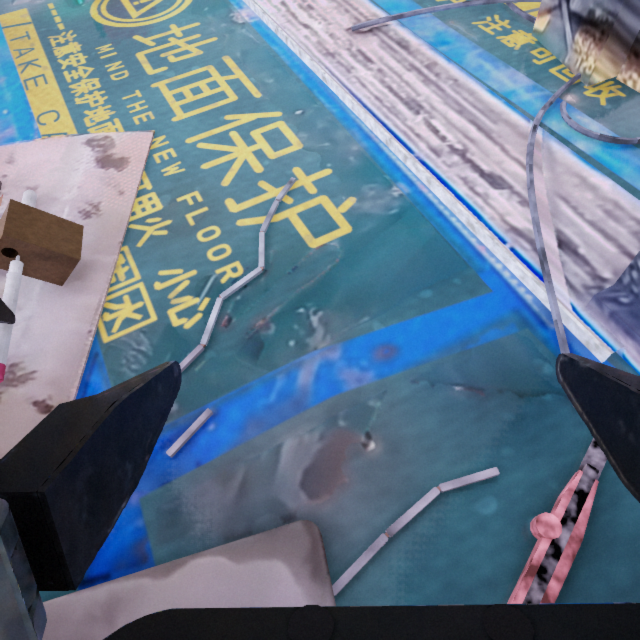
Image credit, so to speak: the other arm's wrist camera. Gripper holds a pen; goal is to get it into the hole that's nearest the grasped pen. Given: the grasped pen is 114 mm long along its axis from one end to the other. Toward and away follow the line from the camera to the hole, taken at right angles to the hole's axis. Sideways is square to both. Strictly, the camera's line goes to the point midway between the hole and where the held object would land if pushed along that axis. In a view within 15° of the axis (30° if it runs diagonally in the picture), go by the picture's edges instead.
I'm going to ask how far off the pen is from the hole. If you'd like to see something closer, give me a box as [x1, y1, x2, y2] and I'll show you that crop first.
[0, 230, 100, 330]
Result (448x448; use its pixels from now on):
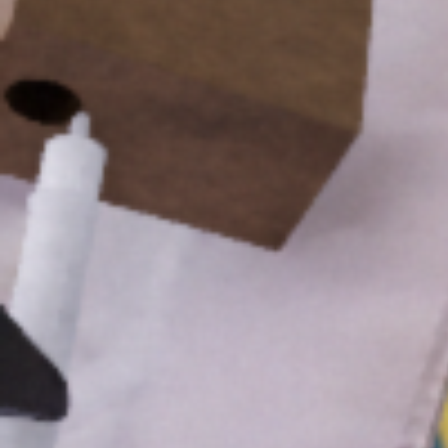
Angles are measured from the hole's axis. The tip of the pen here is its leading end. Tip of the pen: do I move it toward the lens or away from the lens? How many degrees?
Away from the lens, 6°
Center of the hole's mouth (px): [43, 101]
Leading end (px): [82, 114]
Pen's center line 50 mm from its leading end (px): [40, 339]
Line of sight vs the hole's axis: 48 degrees
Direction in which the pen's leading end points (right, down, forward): [-0.15, -0.86, 0.48]
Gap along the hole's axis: 3.7 mm
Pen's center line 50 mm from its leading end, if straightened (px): [43, 323]
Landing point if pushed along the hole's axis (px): [85, 99]
